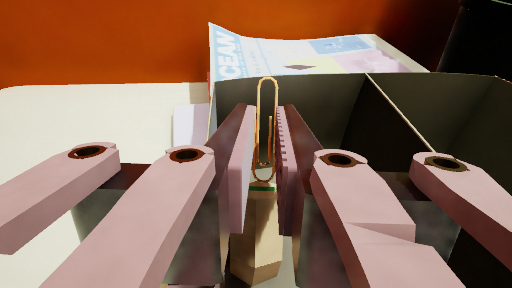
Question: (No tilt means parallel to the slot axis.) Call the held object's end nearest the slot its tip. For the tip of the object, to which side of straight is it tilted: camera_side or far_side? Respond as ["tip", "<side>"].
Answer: ["tip", "far_side"]
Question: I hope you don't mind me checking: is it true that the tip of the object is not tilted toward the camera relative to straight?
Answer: Yes
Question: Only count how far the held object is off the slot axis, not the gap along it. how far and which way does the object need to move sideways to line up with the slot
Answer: 2.4 mm left
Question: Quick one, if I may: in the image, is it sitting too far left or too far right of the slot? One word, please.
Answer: right
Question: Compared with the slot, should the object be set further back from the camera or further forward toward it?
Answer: Further forward
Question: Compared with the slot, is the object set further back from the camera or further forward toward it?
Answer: Further back
